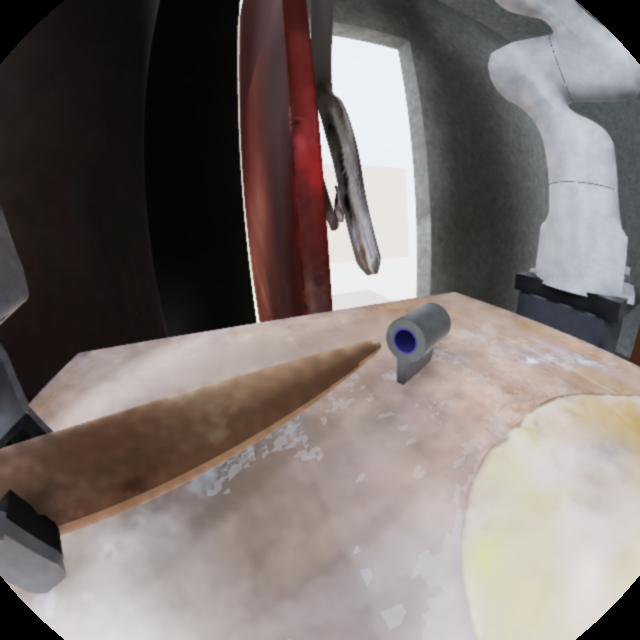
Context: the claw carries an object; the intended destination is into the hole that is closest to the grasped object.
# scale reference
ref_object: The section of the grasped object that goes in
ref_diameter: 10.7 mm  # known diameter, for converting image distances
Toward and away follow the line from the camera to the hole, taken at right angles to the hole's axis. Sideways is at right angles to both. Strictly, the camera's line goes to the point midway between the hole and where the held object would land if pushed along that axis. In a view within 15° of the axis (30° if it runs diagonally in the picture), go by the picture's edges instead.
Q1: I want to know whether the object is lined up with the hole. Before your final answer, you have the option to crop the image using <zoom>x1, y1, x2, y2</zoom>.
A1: <zoom>330, 290, 450, 410</zoom>
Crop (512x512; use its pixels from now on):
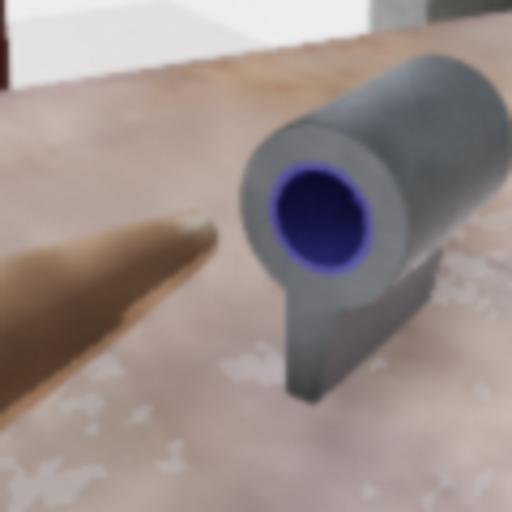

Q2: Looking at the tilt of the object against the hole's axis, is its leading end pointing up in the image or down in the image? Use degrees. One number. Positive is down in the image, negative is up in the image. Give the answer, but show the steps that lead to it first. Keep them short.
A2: Leading end at [201, 232]
20 mm back along its center line: [86, 292]
If it were straight, that would be at [88, 299]
The difference has a component of 6.6 px up in the image
At about 9.89 px/mm, that's 6.6 / 9.89 = 0.7 mm
Its tail end leans asin(0.7 / 20) = 2° that way, so its leading end points down in the image
Answer: 2

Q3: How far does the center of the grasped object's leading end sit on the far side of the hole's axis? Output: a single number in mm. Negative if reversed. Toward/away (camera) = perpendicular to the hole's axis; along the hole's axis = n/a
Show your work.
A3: Leading end at [201, 232], hole at [320, 219]
Gap along the axis ≈ 17.2 mm
Pushed straight in, it lands at [280, 185]
Its miss has a component of 15.9 px away from the camera
Scale that way ≈ 6.55 px/mm
Offset = 15.9 / 6.55 = 2.4 mm
Answer: 2.4
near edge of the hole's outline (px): [356, 196]
